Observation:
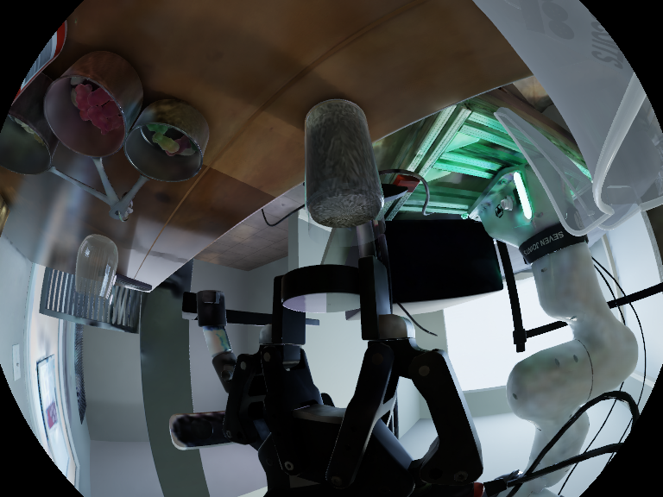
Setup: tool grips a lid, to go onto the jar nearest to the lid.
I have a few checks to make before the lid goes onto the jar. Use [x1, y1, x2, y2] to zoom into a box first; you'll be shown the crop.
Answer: [250, 140, 440, 330]
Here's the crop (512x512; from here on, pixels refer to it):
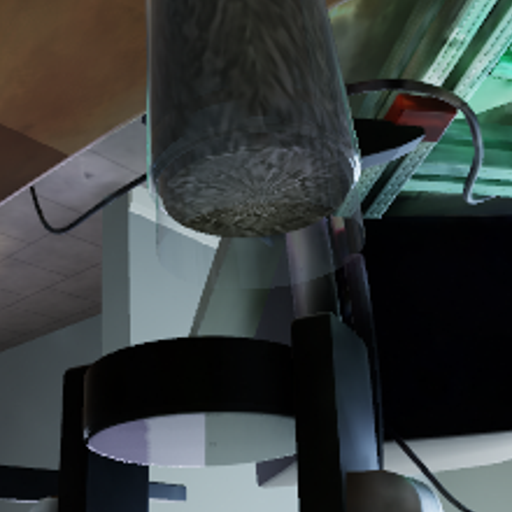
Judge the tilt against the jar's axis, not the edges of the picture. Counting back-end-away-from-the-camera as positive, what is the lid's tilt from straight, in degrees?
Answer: -5.8 degrees
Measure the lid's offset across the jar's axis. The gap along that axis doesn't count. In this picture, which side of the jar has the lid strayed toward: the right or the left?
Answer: It has strayed toward the left.
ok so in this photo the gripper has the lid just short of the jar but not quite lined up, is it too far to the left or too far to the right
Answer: too far to the left
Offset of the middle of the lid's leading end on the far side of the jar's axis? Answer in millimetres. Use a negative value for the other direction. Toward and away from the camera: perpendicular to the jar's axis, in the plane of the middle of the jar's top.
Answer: 6.5
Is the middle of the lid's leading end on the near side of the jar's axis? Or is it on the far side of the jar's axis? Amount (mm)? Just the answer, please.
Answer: 6.5 mm to the far side
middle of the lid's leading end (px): (203, 380)
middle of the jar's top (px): (256, 197)
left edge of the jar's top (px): (162, 204)
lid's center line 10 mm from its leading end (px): (205, 431)
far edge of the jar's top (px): (255, 237)
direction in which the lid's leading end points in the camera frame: [-0.04, -0.89, 0.45]
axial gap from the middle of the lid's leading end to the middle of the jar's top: 34.9 mm
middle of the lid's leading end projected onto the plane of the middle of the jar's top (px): (194, 217)
